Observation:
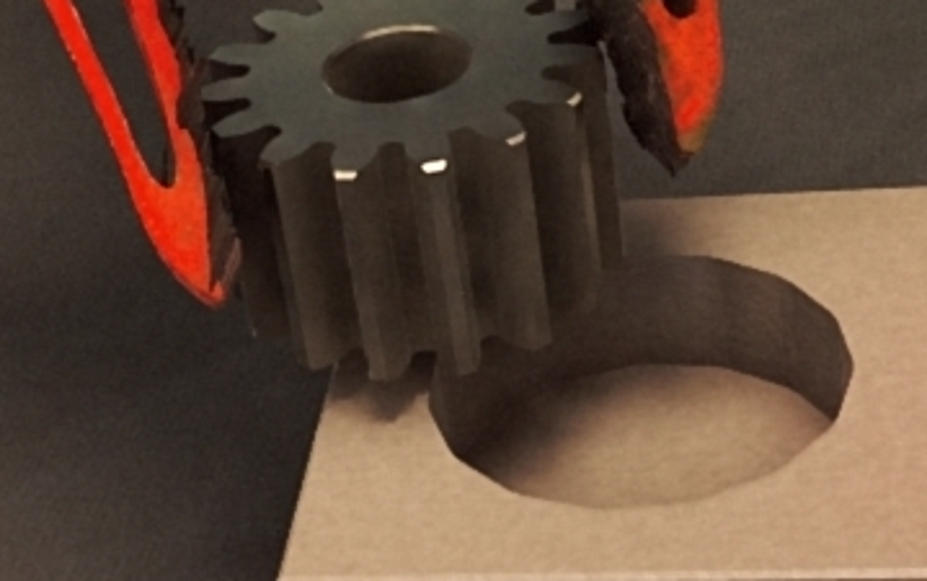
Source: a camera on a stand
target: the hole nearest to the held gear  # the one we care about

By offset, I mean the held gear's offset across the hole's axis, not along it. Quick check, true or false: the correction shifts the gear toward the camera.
True
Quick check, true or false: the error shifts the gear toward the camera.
False
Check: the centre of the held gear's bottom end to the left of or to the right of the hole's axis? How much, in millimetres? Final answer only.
20 mm left
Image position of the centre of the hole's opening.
[637, 373]
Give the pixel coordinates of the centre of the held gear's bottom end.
[428, 265]
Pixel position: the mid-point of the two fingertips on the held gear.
[439, 201]
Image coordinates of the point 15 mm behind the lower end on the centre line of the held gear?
[410, 148]
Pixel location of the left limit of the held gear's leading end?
[234, 290]
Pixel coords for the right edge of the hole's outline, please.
[850, 344]
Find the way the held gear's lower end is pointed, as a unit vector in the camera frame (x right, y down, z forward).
[0.15, 0.83, 0.53]
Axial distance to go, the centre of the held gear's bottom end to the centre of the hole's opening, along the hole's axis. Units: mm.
6 mm
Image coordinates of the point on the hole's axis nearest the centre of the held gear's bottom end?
[632, 324]
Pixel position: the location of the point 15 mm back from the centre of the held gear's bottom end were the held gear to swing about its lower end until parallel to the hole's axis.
[409, 147]
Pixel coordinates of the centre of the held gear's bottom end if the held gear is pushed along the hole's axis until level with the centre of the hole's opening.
[436, 312]
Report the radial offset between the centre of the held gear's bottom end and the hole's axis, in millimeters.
26
